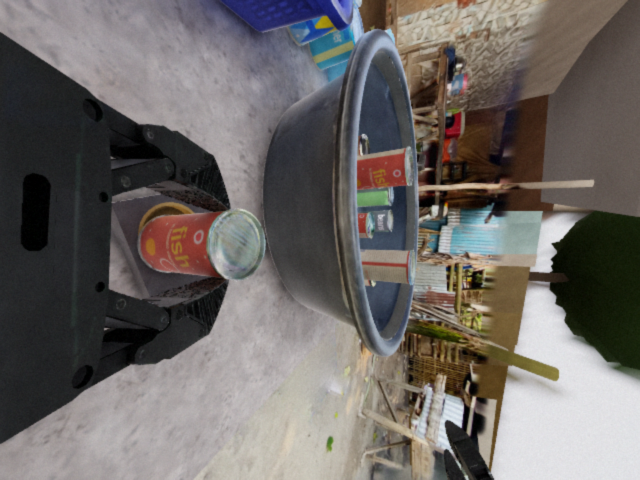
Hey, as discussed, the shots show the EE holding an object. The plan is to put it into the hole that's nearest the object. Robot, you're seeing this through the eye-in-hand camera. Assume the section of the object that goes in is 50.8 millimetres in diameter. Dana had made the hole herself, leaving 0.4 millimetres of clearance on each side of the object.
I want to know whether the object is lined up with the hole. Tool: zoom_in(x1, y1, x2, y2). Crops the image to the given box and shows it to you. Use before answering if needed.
zoom_in(80, 170, 250, 340)
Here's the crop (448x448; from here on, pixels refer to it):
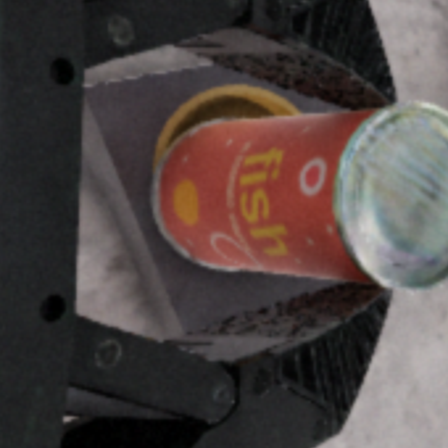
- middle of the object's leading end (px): [237, 193]
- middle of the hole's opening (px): [248, 169]
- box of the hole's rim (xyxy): [164, 93, 317, 245]
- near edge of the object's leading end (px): [150, 194]
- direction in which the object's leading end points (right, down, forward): [-0.87, 0.00, 0.48]
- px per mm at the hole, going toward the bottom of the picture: 2.9
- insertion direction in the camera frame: [-0.88, -0.01, 0.48]
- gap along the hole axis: 0.3 mm
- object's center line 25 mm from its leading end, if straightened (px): [282, 195]
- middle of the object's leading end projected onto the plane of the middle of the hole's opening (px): [236, 193]
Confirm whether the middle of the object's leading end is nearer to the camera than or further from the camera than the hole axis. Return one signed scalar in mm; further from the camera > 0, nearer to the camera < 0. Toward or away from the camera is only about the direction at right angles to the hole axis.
-3.9
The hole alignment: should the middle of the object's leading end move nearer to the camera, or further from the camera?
further
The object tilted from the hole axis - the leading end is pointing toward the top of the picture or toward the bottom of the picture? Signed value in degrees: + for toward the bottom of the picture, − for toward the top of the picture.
+0.4
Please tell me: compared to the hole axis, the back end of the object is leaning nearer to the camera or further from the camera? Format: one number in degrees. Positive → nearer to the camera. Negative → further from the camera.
+0.3
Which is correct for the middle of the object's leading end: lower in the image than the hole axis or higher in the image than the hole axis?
lower
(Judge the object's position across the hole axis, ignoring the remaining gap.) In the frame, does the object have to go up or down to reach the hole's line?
It has to go up in the frame.
